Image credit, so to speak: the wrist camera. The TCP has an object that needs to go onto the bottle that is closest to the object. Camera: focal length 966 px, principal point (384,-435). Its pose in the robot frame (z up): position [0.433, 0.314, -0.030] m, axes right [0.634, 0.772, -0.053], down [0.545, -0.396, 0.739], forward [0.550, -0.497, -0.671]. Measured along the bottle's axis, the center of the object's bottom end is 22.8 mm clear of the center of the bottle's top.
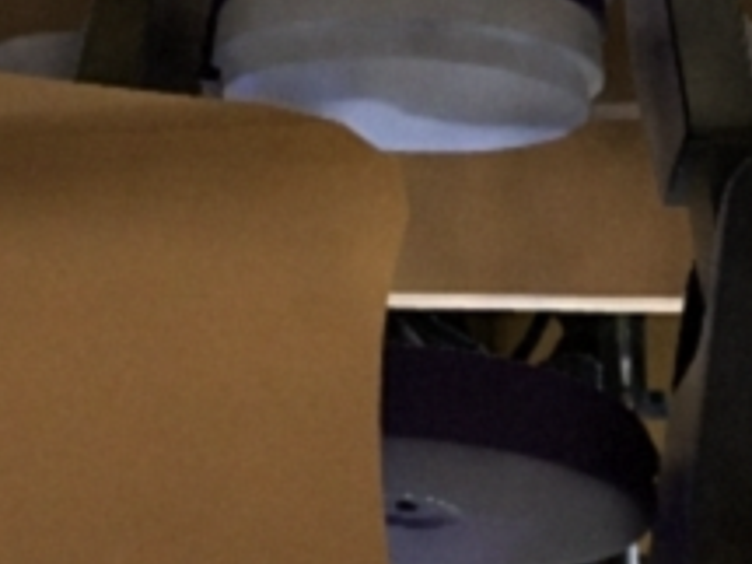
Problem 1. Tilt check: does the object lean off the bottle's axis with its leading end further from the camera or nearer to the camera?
further
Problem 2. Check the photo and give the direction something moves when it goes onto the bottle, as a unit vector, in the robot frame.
[0.00, 0.00, -1.00]
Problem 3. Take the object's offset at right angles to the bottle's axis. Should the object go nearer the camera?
Yes
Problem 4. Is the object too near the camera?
No
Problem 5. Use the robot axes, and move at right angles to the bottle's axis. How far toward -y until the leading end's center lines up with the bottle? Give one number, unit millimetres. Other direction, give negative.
-1.3
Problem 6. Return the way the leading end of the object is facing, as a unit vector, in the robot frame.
[0.18, -0.14, -0.97]
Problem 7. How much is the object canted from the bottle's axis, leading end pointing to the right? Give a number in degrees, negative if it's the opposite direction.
0
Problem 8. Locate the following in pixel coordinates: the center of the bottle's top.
(404,112)
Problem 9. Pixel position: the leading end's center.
(404,432)
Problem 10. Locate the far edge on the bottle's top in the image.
(404,154)
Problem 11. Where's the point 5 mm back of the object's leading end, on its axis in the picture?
(401,515)
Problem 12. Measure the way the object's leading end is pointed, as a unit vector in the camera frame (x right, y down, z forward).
[0.06, -0.56, 0.82]
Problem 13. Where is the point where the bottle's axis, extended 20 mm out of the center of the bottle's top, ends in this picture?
(395,385)
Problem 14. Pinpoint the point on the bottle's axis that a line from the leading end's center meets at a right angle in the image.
(393,431)
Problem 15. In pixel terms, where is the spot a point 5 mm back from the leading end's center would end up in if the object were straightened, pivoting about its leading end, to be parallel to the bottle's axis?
(401,517)
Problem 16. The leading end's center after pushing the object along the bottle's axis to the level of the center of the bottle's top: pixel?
(413,121)
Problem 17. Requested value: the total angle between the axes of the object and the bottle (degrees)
13°
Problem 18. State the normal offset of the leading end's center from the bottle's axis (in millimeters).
3.2 mm
